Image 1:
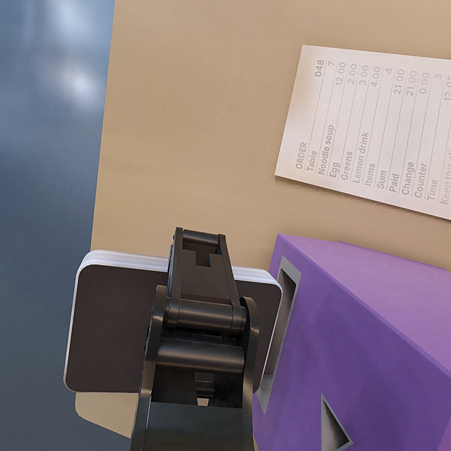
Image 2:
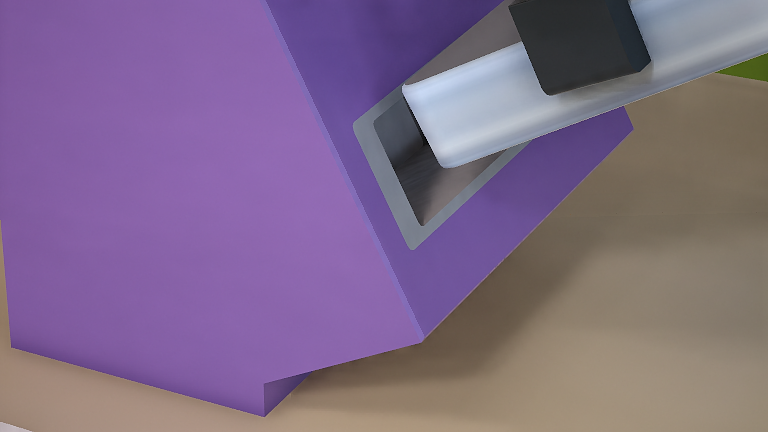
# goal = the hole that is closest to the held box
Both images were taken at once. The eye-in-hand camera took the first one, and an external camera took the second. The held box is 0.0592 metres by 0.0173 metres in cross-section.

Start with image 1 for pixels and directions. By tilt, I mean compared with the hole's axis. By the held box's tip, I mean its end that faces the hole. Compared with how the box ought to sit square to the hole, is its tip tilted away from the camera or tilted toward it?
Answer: Away from the camera
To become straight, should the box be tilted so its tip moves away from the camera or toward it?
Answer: It should be tilted so its tip moves toward the camera.
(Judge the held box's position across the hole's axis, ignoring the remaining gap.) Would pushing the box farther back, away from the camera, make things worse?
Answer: No
